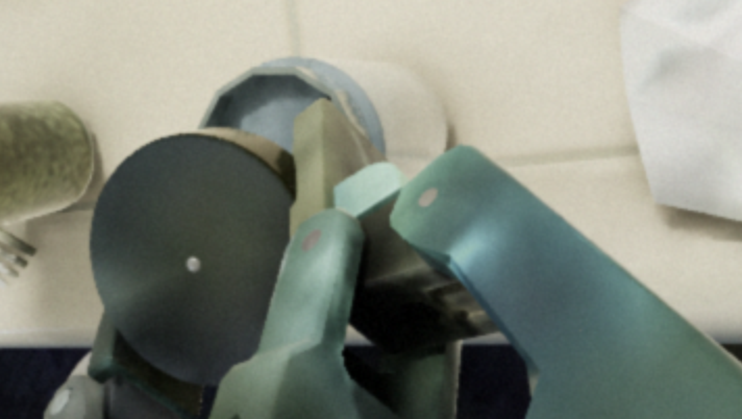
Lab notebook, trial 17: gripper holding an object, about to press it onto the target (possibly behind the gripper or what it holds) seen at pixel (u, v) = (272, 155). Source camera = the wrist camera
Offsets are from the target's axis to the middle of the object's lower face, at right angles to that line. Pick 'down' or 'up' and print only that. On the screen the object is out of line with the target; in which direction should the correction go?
up
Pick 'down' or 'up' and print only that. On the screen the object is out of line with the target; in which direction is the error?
down
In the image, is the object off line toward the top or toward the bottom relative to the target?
Toward the bottom
